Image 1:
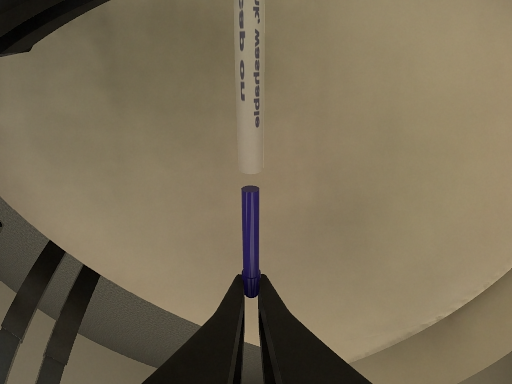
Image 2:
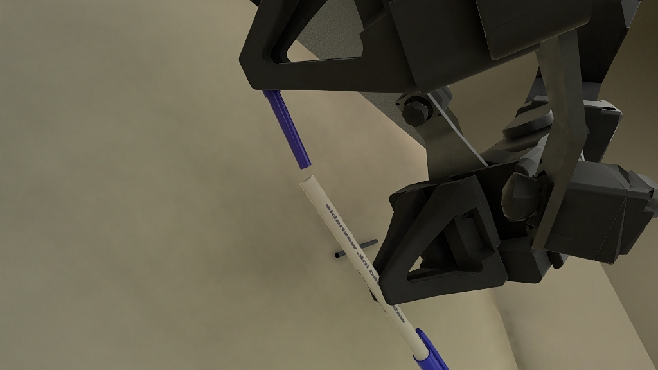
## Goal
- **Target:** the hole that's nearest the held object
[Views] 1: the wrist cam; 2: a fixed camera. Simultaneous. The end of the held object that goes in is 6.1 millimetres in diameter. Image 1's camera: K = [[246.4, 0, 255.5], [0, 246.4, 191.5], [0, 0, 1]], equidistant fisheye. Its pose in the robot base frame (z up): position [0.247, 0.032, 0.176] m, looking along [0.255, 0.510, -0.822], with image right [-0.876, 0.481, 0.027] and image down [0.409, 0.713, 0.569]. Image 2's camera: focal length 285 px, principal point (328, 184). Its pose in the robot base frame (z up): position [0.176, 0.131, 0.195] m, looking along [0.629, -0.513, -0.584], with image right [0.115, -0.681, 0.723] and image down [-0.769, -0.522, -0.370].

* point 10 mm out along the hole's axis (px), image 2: (295, 162)
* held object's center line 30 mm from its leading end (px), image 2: (279, 108)
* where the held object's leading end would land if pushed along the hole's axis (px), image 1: (250, 173)
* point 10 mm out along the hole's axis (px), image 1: (251, 192)
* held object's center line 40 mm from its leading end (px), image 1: (251, 278)
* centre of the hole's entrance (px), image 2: (306, 179)
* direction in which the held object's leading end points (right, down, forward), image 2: [0.39, 0.89, 0.25]
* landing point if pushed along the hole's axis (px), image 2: (312, 176)

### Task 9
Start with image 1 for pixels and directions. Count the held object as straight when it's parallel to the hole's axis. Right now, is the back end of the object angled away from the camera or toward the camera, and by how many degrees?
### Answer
Toward the camera, 11 degrees
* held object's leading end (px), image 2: (306, 166)
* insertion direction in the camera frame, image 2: [0.54, 0.83, 0.16]

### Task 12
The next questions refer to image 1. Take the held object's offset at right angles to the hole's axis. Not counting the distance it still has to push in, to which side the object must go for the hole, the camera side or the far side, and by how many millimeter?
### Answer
To the far side, 3.9 mm.

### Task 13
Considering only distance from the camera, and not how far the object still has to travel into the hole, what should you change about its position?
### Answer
Move it farther from the camera

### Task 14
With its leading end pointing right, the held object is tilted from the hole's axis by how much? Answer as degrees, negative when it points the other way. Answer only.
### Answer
+1
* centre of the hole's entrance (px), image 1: (251, 167)
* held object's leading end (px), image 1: (250, 188)
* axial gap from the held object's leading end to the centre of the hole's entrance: 5.7 mm
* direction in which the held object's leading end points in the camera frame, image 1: [0.00, -0.92, -0.40]
